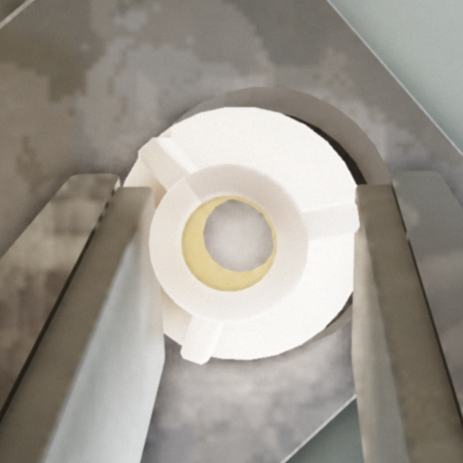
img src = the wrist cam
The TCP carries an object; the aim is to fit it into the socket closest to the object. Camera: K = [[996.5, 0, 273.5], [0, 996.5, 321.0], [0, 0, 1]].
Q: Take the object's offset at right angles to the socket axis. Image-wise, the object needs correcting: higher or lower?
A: Higher
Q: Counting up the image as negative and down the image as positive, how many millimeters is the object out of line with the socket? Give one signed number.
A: +3 mm
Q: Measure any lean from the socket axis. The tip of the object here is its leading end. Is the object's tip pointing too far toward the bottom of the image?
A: No
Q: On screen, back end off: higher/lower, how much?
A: Lower, 8°
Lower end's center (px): (241, 234)
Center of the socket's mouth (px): (267, 218)
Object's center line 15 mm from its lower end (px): (231, 242)
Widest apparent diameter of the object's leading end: 248 px
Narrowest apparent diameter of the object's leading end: 244 px
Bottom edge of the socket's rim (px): (267, 351)
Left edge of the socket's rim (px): (134, 216)
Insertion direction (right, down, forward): [-0.10, 0.01, 1.00]
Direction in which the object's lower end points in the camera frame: [0.02, -0.13, 0.99]
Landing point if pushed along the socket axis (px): (236, 242)
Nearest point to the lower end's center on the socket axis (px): (275, 208)
